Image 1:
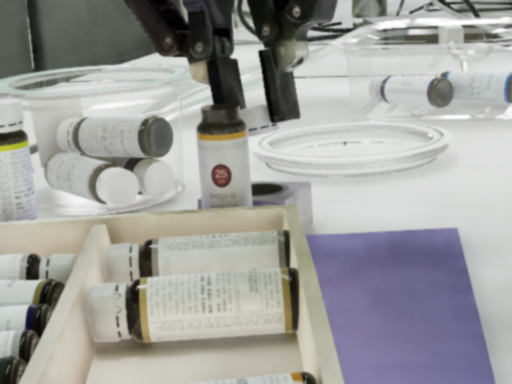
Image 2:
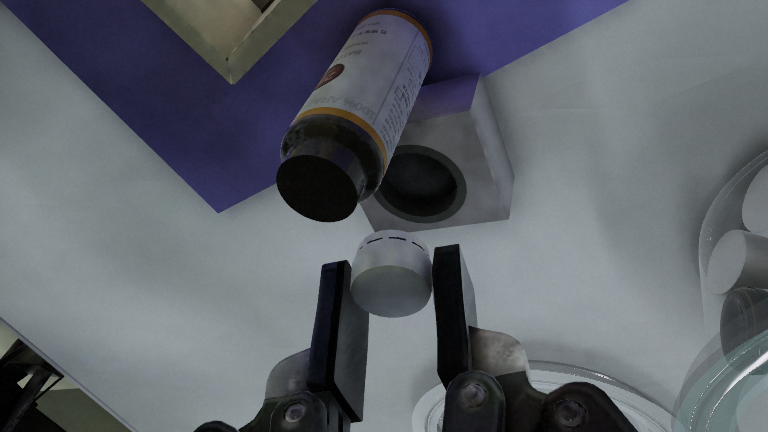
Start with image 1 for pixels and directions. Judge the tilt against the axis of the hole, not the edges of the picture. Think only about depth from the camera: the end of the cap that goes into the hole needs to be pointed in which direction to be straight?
Away from the camera
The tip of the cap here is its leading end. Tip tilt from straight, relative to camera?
7° toward the camera.
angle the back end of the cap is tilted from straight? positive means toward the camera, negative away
-7°
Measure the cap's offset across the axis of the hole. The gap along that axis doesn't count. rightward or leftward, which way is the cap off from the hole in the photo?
rightward
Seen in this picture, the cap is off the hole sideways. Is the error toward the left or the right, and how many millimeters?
Toward the right, 2.2 mm
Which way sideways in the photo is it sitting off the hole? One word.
right
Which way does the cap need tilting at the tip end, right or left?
Left
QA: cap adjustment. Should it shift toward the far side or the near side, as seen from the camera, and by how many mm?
Near side, 1.4 mm
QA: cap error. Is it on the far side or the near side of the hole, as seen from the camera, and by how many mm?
Far side, 1.4 mm
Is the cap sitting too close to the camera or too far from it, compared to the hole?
Too far
